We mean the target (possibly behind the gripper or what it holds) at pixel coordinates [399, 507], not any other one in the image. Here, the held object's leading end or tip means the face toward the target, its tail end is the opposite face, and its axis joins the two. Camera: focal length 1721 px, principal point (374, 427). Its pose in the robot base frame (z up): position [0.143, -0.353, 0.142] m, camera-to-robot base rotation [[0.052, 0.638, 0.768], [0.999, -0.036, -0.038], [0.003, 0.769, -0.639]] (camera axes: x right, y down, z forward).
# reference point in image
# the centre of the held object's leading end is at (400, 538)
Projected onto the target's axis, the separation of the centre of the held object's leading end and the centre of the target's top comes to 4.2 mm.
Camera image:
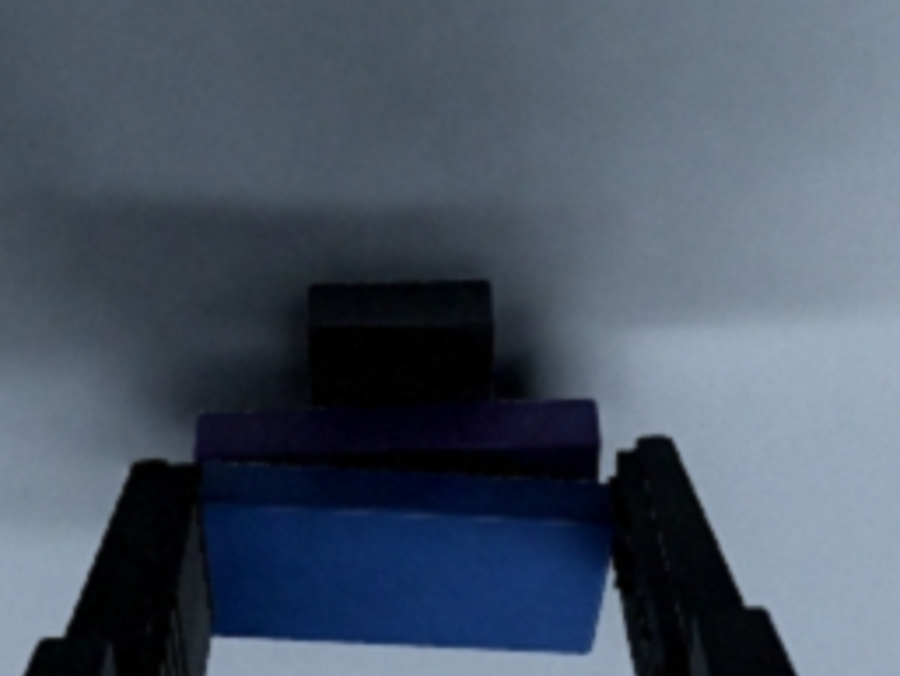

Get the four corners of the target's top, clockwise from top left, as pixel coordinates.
(188, 456), (605, 441), (596, 554), (212, 566)
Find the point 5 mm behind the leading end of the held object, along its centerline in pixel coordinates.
(400, 570)
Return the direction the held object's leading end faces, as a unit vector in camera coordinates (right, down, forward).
[0.00, -0.61, 0.79]
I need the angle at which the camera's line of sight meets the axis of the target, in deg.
53°
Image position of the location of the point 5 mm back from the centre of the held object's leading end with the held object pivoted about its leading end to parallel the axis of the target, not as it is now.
(400, 577)
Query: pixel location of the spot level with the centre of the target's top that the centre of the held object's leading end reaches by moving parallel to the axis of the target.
(399, 507)
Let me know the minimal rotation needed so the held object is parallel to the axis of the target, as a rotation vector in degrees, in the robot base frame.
[1, 13, 0]
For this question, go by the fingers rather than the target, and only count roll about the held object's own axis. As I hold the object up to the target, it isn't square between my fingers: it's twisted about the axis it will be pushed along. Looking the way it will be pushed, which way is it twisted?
Clockwise
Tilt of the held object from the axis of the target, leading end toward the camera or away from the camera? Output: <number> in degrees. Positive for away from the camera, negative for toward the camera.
13
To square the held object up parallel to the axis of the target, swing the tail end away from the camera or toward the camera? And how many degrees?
away, 13°
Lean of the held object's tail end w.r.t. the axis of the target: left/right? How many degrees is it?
0°
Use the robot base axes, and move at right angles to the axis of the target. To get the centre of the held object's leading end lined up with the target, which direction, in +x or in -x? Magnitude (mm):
-x, 0.1 mm
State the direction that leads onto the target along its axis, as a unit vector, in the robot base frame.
[0.00, 0.00, -1.00]
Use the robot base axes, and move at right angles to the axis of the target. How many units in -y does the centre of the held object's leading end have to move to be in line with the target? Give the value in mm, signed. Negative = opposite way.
0.0
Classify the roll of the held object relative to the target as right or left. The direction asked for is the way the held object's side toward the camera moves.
right
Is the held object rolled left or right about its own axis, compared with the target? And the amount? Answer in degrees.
right, 7°
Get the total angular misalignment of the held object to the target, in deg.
13°
